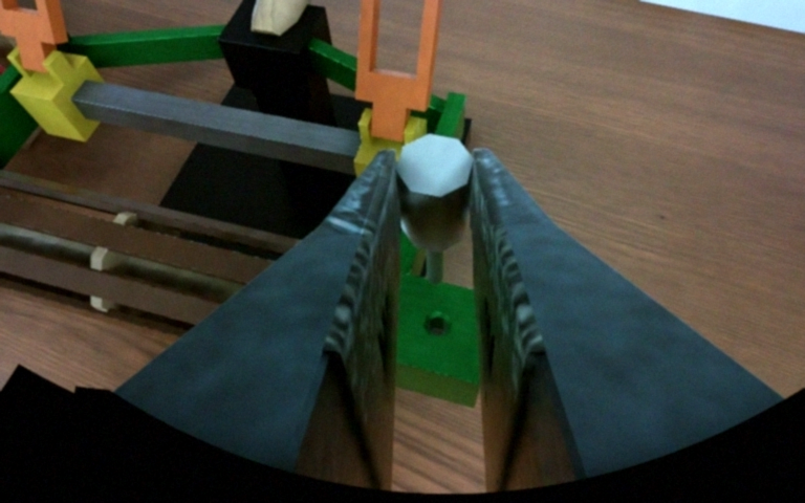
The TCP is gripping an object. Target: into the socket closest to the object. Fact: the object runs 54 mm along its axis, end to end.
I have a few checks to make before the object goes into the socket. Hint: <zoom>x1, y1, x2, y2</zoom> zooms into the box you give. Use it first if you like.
<zoom>330, 220, 480, 370</zoom>
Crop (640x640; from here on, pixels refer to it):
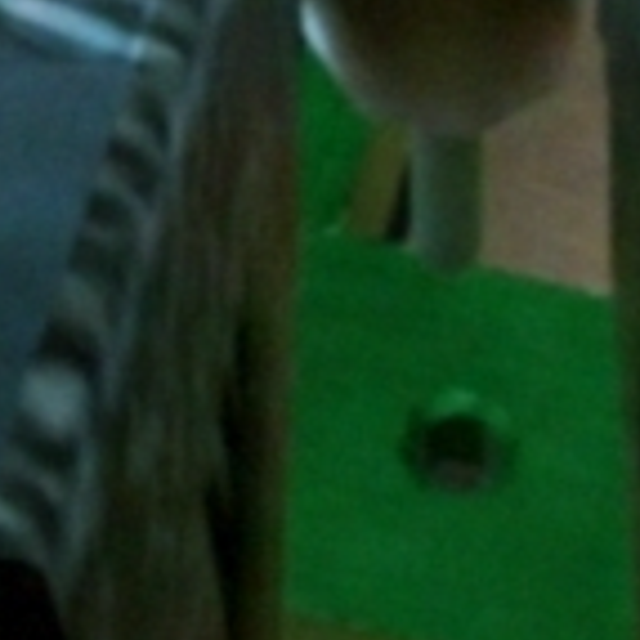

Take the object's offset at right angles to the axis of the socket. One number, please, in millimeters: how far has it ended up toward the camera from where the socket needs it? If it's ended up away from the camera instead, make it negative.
-7 mm

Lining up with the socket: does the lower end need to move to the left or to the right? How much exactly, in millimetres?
right, 1 mm

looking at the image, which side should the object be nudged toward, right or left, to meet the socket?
right

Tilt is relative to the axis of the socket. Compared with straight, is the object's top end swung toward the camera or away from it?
The top end is swung toward the camera.

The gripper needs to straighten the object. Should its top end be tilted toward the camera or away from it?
away

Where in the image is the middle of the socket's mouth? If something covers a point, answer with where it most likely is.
x=459, y=446

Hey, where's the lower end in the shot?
x=449, y=268

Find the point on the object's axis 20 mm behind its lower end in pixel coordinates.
x=448, y=123

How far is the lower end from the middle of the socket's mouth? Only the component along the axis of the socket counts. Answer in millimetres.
13 mm

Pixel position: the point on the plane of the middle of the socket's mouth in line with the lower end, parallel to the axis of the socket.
x=448, y=352

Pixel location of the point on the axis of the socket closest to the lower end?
x=462, y=368
